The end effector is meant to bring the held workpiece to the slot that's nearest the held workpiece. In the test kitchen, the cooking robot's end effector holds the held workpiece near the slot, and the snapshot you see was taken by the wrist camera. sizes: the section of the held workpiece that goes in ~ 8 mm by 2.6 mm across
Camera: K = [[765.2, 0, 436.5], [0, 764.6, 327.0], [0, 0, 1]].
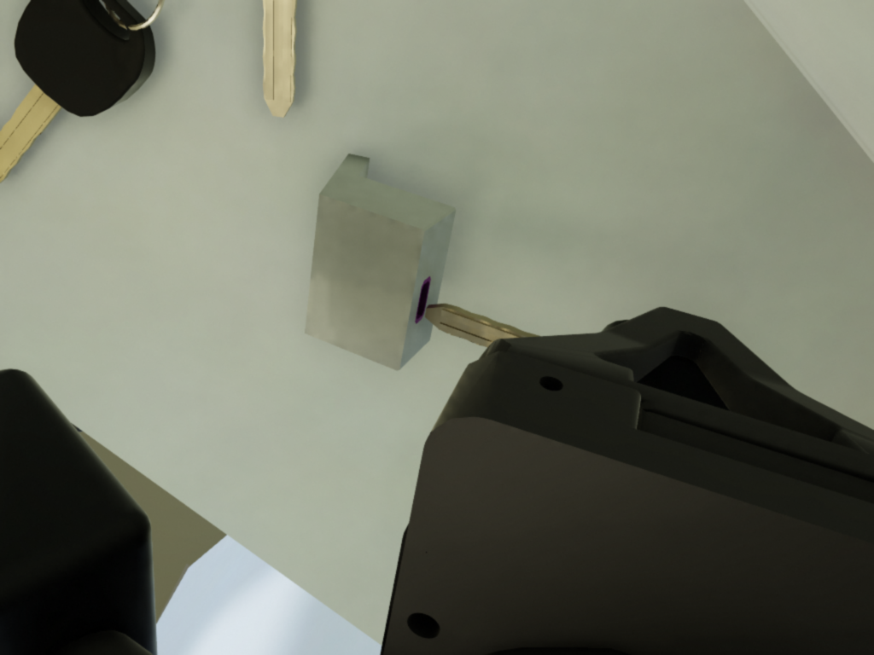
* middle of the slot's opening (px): (422, 300)
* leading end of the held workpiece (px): (426, 310)
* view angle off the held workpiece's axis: 77.0°
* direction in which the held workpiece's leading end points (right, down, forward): [-0.92, -0.34, 0.21]
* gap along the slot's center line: 1.2 mm
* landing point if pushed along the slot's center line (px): (422, 309)
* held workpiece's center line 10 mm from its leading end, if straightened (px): (463, 324)

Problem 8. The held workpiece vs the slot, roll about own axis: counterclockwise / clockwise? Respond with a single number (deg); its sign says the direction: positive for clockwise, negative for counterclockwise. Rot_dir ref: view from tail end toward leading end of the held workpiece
-11.7

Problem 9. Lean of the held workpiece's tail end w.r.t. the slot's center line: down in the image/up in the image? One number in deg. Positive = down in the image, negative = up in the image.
-0.6

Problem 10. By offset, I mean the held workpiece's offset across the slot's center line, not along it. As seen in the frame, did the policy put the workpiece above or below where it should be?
Below
